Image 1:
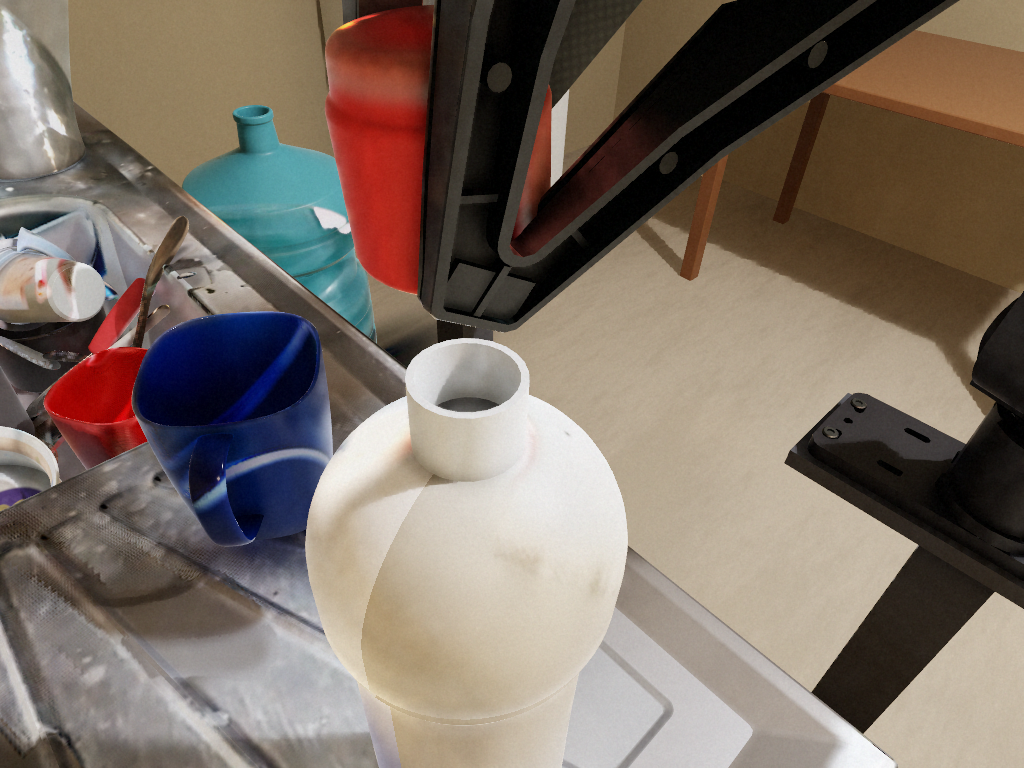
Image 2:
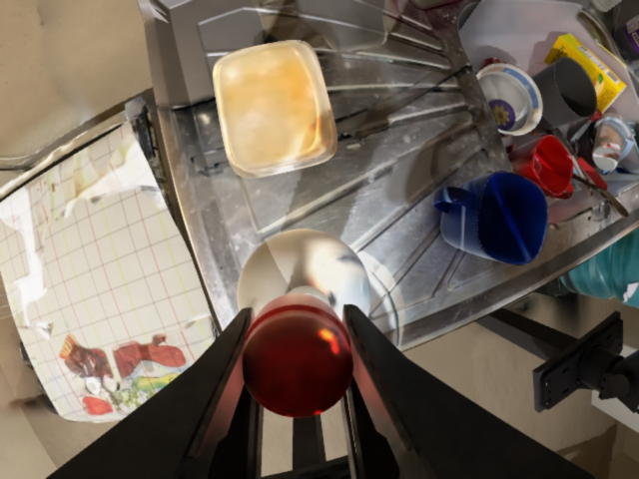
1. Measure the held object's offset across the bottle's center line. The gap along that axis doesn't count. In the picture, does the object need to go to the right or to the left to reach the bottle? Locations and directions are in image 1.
It needs to go to the right.
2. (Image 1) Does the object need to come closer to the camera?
No.
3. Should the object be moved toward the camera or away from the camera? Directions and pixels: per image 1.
away from the camera
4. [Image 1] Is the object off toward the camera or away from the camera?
toward the camera
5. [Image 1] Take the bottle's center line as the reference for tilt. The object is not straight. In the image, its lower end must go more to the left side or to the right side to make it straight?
left
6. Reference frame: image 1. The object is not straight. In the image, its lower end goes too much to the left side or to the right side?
right
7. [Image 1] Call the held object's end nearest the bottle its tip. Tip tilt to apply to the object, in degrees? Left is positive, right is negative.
+4°
